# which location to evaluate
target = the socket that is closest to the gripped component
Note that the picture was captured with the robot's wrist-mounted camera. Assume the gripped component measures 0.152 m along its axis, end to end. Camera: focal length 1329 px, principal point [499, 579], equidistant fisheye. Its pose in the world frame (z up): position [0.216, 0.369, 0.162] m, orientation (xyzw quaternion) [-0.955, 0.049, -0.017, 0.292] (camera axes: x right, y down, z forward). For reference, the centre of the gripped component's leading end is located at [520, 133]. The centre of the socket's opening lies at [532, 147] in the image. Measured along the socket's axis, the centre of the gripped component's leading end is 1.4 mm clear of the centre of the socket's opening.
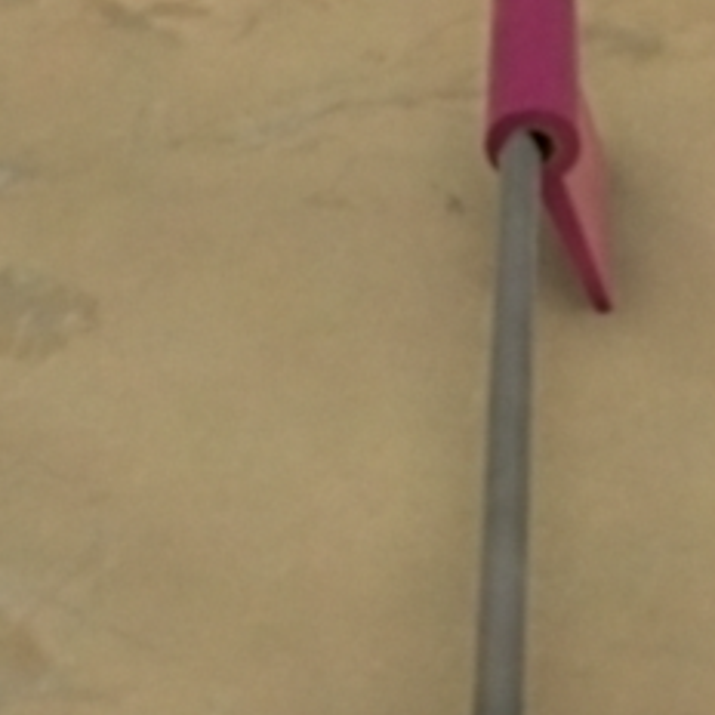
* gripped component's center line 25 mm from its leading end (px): [517, 227]
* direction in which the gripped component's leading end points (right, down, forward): [0.03, -0.83, 0.55]
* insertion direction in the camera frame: [0.02, -0.83, 0.56]
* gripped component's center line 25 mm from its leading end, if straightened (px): [518, 226]
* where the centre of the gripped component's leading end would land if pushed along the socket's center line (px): [520, 128]
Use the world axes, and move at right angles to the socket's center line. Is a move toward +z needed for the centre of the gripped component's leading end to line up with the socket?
no
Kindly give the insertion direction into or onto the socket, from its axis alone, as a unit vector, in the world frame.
[0.13, 0.99, 0.00]
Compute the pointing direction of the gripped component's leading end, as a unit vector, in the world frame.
[0.14, 0.99, 0.01]
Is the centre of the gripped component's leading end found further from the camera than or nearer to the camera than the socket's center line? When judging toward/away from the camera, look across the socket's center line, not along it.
nearer
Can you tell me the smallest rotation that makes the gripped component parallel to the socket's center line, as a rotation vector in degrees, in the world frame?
[0, 0, 1]
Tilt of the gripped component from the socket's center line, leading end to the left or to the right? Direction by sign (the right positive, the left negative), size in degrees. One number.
1
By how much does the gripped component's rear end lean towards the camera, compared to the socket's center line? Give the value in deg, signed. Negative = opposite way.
0
